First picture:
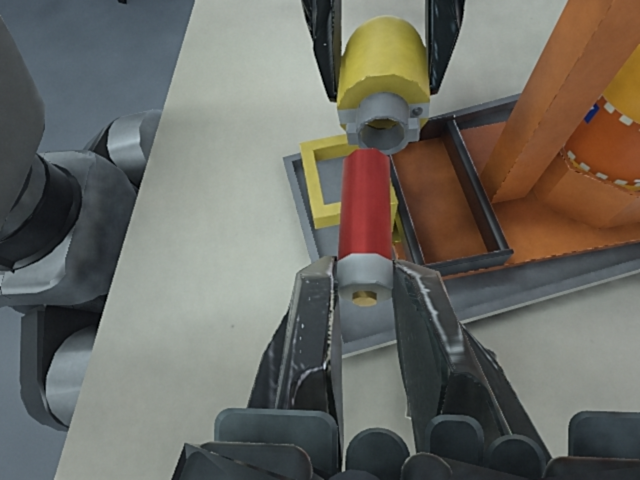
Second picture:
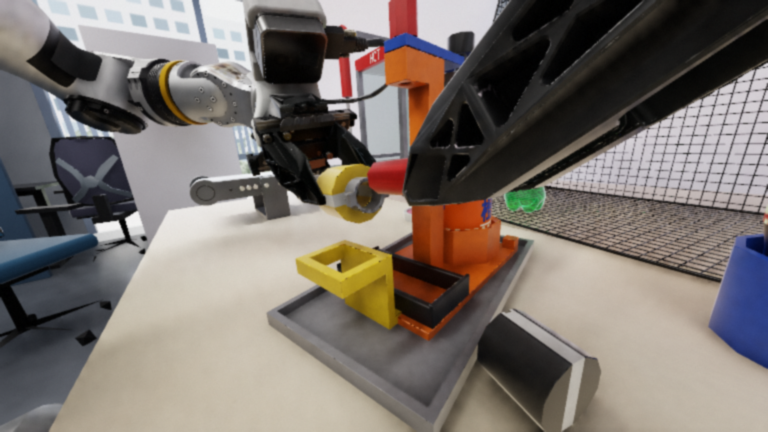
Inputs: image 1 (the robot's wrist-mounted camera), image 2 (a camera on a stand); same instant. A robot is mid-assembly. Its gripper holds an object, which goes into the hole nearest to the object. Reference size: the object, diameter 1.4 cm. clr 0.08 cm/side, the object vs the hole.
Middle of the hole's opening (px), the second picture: [370, 195]
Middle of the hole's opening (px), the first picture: [382, 137]
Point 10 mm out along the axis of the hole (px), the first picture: [382, 158]
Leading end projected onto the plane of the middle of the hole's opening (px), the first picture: [368, 114]

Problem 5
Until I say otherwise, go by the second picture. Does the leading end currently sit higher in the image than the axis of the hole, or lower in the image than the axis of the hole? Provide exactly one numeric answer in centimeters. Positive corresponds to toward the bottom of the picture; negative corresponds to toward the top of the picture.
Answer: -0.91

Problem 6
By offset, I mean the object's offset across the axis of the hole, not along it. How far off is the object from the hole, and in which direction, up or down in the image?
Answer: 9.1 mm up
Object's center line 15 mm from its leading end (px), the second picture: [399, 176]

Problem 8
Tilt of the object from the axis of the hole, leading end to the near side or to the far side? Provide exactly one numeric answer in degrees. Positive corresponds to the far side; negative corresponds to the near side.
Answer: -1
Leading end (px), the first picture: [366, 163]
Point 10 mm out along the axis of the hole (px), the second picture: [379, 196]
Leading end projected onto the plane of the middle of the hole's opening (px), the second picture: [359, 177]
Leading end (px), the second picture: [380, 177]

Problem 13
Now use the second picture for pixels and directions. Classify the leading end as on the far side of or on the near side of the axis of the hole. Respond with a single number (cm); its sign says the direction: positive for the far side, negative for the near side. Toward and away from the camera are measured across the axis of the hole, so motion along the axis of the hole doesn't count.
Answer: -0.72

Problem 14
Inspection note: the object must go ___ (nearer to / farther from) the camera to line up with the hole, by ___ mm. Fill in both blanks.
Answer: Farther from, 7.2 mm
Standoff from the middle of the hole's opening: 2.15 cm
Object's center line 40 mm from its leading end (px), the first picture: [364, 280]
